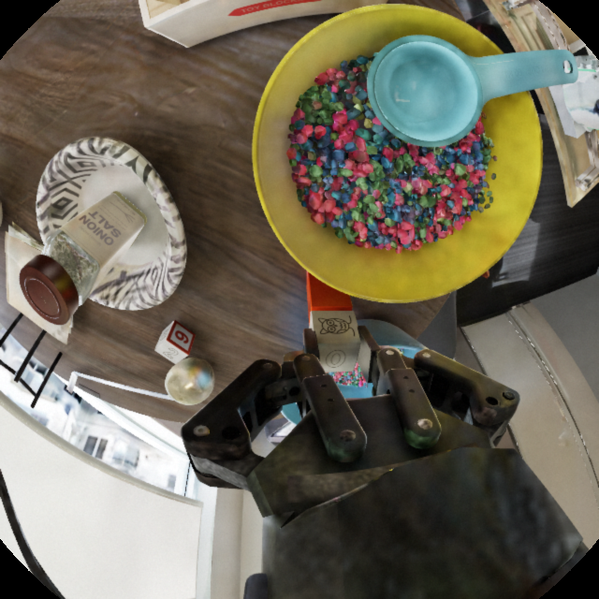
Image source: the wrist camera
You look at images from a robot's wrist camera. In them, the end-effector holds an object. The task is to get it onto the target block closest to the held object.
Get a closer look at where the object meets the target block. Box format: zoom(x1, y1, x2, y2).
zoom(270, 290, 370, 390)
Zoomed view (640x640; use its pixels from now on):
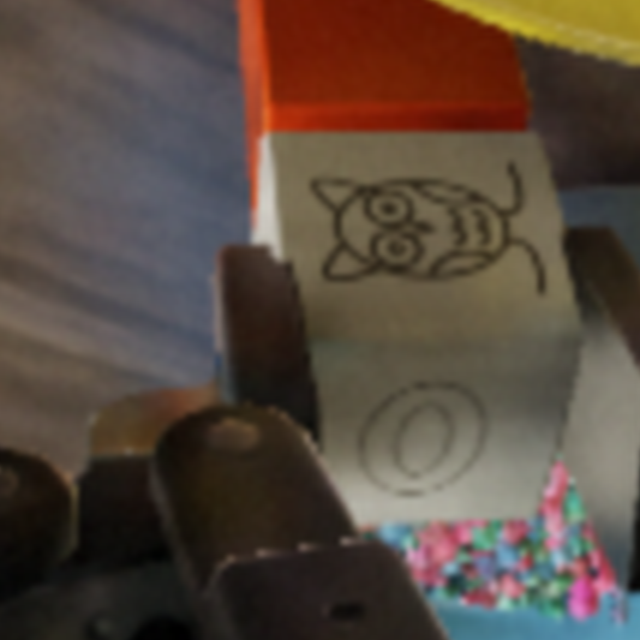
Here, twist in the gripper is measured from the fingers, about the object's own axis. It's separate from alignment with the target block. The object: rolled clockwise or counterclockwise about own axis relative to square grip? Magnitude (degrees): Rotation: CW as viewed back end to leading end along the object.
Clockwise, 2 degrees
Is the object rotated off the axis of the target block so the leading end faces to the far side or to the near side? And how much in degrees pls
0 degrees
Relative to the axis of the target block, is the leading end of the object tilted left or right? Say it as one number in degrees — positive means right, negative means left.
-1
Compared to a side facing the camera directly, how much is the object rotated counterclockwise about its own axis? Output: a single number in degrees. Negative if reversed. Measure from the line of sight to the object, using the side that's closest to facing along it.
-13
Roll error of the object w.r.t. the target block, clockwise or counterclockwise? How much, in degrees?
Clockwise, 2 degrees
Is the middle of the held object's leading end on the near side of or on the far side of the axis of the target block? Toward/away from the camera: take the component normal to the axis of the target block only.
Far side
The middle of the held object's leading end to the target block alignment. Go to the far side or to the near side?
Near side
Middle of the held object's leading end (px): (387, 228)
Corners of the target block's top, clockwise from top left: (263, 108), (534, 103), (501, 290), (256, 297)
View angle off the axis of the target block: 45 degrees
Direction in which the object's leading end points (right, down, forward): [-0.04, -0.63, 0.77]
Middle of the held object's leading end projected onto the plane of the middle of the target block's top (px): (385, 217)
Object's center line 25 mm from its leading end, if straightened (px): (413, 403)
